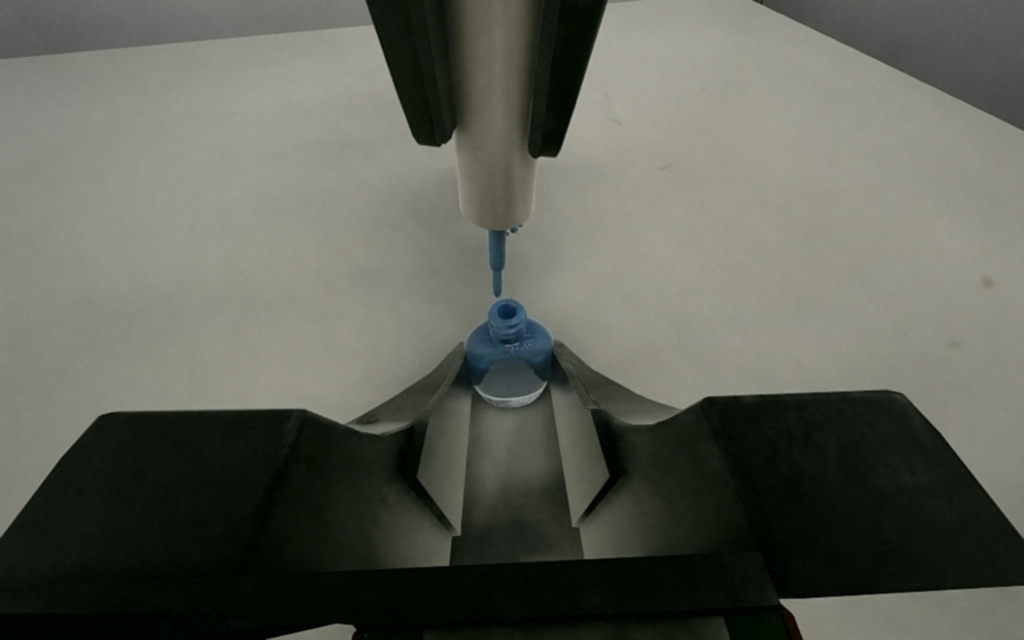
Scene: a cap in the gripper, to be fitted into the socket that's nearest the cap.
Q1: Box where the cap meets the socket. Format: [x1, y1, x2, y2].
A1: [440, 210, 590, 360]
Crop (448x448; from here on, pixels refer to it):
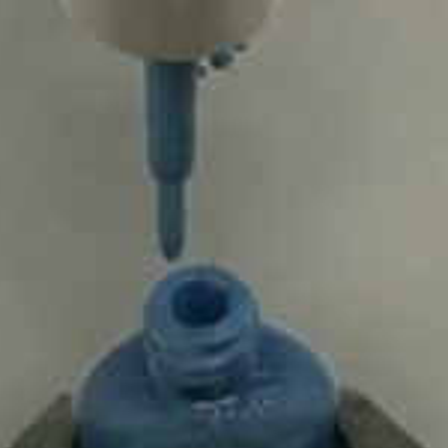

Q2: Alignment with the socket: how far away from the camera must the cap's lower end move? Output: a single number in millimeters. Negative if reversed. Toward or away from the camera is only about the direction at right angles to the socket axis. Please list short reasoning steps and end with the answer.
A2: Lower end at (171, 256), socket at (200, 302)
Gap along the axis ≈ 5.9 mm
Pushed straight in, it lands at (173, 291)
Its miss has a component of 12.5 px further from the camera
Scale that way ≈ 7.5 px/mm
Offset = 12.5 / 7.5 = 1.7 mm
Answer: -1.7

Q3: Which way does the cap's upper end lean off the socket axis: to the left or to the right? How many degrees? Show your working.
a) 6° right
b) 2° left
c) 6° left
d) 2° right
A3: Lower end at (171, 256)
30 mm back along its center line: (170, 29)
If it were straight, that would be at (154, 16)
The difference has a component of 15.7 px to the right
At about 12.62 px/mm, that's 15.7 / 12.62 = 1.2 mm
Its upper end leans asin(1.2 / 30) = 2° that way, so its lower end points to the left
Answer: d

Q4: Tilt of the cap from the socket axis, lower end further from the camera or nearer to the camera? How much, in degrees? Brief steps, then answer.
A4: If it were straight, the cap would be seen about 40° from end-on
It's seen about 37° from end-on
Its upper end leans 40 - 37 = 3° nearer to the camera, so its lower end points further from the camera
Answer: 3° further
